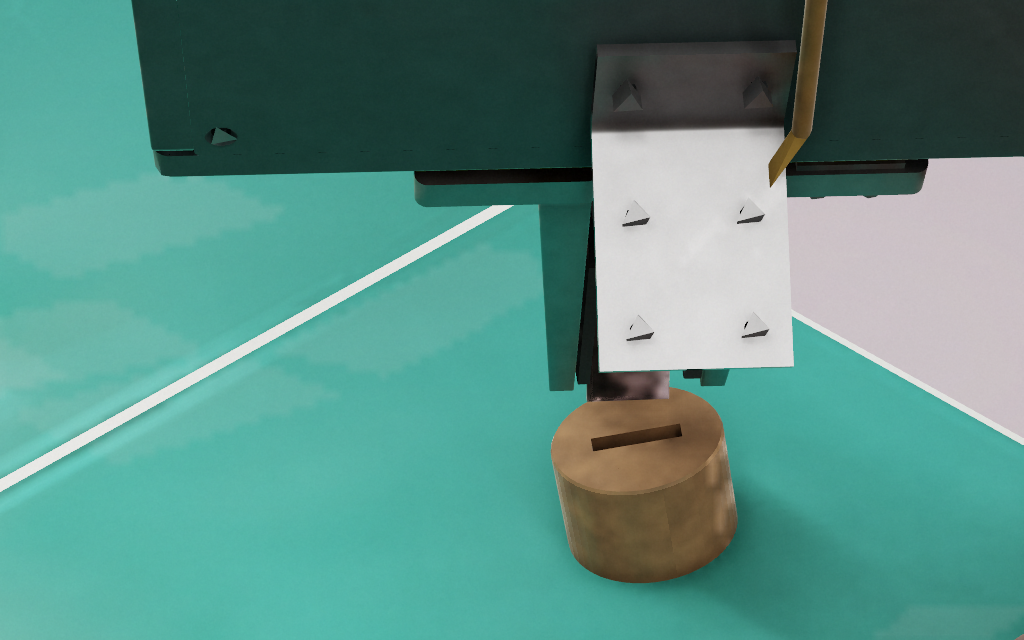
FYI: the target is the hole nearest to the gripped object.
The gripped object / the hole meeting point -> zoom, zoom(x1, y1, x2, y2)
zoom(560, 290, 770, 500)
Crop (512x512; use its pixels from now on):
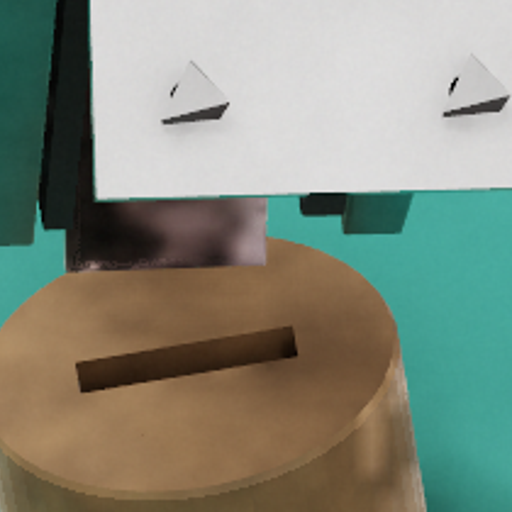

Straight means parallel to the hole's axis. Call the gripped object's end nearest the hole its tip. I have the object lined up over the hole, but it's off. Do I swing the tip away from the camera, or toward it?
Away from the camera.

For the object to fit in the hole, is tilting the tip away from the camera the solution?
Yes

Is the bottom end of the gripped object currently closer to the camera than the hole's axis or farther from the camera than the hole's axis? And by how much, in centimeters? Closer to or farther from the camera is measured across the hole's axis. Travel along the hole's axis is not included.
farther, 0.5 cm

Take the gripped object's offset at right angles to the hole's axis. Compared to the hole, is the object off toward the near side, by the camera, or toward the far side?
Toward the far side, 5 mm.

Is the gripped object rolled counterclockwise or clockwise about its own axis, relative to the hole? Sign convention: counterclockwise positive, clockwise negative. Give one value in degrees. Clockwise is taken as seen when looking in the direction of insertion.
0
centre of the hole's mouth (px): (186, 359)
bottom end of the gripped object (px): (164, 261)
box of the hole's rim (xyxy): [75, 325, 298, 393]
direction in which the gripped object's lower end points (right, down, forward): [0.01, 0.89, 0.46]
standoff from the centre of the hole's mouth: 0.5 cm
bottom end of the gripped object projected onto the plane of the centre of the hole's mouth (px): (174, 317)
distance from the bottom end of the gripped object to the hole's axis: 0.5 cm
